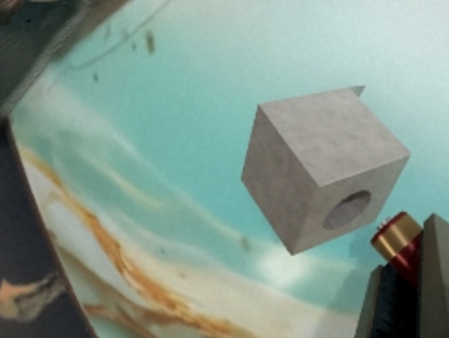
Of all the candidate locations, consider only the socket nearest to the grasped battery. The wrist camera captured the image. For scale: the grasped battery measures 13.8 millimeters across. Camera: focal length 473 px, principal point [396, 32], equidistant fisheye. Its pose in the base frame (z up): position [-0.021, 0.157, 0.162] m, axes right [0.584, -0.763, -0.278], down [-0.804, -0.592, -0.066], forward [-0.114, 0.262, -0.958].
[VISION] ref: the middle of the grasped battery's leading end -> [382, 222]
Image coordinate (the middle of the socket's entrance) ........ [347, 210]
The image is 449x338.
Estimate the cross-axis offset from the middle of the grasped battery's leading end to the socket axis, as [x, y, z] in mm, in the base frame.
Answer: [-5.4, 0.8, 2.1]

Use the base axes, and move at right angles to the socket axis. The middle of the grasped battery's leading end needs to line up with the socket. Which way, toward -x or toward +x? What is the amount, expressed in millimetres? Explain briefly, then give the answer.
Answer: Move to the right ≈ -5.8 mm, along [0.88, -0.17, -0.45]
Move further from the camera ≈ 0.6 mm, along [-0.48, -0.28, -0.83]
x: -5.8 × 0.88 + 0.6 × -0.48 = -5.4 mm
Final answer: 5.4 mm -x

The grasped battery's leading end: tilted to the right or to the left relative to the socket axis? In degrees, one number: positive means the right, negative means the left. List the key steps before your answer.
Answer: Leading end at [382, 222]
10 mm back along its center line: [407, 247]
If it were straight, that would be at [405, 247]
The difference has a component of 2.1 px to the right
At about 3.55 px/mm, that's 2.1 / 3.55 = 0.6 mm
Its tail end leans asin(0.6 / 10) = 3° that way, so its leading end points to the left
Final answer: -3

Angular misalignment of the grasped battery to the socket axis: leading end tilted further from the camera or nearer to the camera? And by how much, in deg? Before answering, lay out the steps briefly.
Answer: If it were straight, the grasped battery would be seen about 71° from end-on
It's seen about 84° from end-on
Its tail end leans 84 - 71 = 13° further from the camera, so its leading end points nearer to the camera
Final answer: 13° nearer

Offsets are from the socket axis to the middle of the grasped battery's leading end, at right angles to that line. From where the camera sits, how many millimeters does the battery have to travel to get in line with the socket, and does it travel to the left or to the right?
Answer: 5.8 mm, to the left

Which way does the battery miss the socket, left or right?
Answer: right

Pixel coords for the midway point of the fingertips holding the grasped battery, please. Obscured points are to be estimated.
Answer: [428, 269]

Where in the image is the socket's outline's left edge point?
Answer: [324, 229]

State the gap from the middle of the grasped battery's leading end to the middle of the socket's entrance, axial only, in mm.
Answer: 9.8

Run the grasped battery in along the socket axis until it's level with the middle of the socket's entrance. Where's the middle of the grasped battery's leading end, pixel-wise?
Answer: [362, 198]
